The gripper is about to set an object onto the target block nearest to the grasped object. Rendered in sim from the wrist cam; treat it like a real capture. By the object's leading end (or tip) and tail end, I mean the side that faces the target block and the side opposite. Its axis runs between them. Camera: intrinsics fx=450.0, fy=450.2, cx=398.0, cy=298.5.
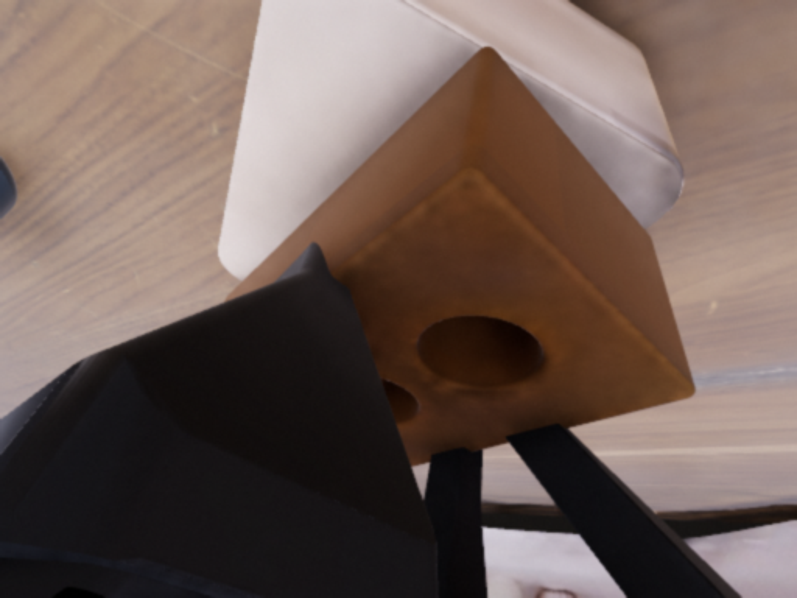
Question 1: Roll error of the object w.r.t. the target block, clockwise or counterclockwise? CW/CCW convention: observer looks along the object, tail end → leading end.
clockwise
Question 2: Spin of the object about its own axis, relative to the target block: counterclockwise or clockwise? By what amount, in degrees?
clockwise, 17°
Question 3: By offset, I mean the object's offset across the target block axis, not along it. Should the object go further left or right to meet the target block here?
left
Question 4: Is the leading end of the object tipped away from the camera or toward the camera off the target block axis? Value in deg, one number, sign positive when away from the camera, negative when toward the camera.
+4
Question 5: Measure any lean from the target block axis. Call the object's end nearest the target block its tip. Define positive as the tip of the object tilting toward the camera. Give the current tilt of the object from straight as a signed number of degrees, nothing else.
-4
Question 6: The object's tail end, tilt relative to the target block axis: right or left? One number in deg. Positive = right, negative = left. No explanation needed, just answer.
-1
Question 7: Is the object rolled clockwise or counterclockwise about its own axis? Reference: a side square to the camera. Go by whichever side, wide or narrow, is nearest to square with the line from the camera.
clockwise
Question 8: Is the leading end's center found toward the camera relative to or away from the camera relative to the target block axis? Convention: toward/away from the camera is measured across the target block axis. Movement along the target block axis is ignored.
away
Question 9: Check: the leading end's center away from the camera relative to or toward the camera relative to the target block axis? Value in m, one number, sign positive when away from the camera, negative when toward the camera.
+0.005
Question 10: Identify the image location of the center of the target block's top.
(406, 237)
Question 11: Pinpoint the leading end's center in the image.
(401, 272)
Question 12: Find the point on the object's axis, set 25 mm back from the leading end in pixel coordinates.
(382, 351)
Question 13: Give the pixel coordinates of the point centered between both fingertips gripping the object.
(395, 318)
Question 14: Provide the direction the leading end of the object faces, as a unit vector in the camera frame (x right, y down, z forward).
[0.18, -0.74, 0.65]
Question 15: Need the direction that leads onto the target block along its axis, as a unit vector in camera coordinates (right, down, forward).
[0.17, -0.78, 0.60]
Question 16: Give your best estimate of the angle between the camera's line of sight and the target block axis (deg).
45°
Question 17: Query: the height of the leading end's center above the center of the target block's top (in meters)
0.008 m
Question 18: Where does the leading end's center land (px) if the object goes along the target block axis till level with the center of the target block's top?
(406, 249)
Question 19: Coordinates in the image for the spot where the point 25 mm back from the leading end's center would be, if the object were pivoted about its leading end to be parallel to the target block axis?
(383, 355)
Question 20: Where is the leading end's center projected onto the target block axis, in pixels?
(401, 260)
